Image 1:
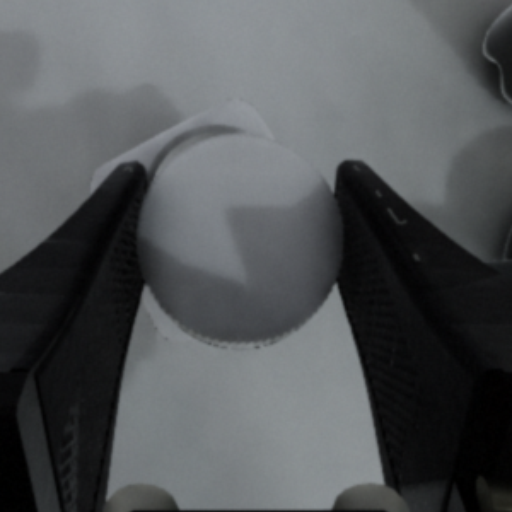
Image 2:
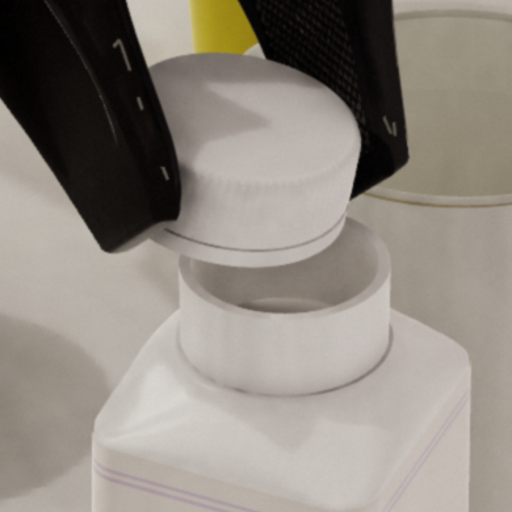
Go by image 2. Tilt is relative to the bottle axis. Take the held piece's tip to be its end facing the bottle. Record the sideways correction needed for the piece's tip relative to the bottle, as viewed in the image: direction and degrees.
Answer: Right, 10°
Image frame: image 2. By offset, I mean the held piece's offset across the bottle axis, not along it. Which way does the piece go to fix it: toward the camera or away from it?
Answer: Toward the camera, 7.6 mm.
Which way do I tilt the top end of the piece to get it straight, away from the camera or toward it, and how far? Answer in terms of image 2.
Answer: Away from the camera, 3 degrees
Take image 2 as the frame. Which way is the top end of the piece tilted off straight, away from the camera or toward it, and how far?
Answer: Toward the camera, 3 degrees
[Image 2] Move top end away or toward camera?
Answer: away
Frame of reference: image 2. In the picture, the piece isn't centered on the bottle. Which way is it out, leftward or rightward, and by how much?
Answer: Leftward, 10.0 mm
